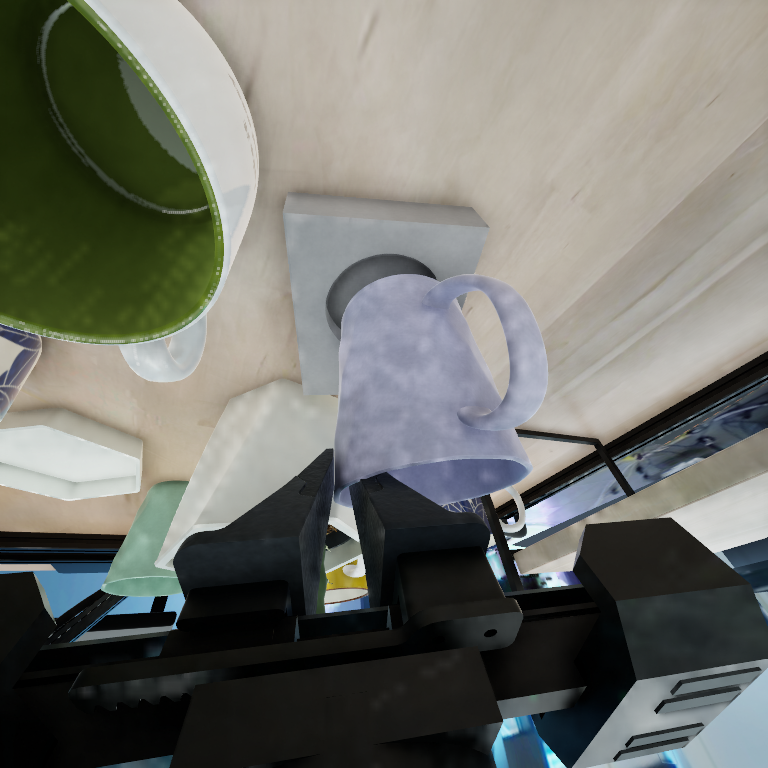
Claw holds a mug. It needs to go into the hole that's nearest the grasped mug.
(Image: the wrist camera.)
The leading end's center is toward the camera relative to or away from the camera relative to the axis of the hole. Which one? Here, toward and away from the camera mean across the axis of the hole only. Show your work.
Leading end at (399, 320), hole at (385, 311)
Gap along the axis ≈ 7.6 mm
Pushed straight in, it lands at (397, 312)
Its miss has a component of 4.4 px away from the camera
Scale that way ≈ 1.35 px/mm
Offset = 4.4 / 1.35 = 3.3 mm
Answer: Away
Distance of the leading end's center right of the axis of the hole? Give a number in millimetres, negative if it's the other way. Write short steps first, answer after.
Leading end at (399, 320), hole at (385, 311)
Gap along the axis ≈ 7.6 mm
Pushed straight in, it lands at (397, 312)
Its miss has a component of 12.0 px right
Scale that way ≈ 1.62 px/mm
Offset = 12.0 / 1.62 = 7.4 mm
Answer: 7.4
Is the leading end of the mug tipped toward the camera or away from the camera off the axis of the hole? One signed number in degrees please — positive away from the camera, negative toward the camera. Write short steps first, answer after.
If it were straight, the mug would be seen about 37° from end-on
It's seen about 48° from end-on
Its back end leans 48 - 37 = 11° away from the camera, so its leading end points toward the camera
Answer: -11
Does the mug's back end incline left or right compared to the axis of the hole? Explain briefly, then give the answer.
Leading end at (399, 320)
50 mm back along its center line: (412, 391)
If it were straight, that would be at (415, 380)
The difference has a component of 4.7 px left
At about 1.97 px/mm, that's 4.7 / 1.97 = 2.4 mm
Its back end leans asin(2.4 / 50) = 3° that way, so its leading end points right
Answer: Left
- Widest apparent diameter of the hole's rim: 119 px
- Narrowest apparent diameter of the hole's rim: 100 px
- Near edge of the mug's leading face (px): (389, 275)
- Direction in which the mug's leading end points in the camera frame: [-0.11, -0.85, 0.52]
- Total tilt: 11°
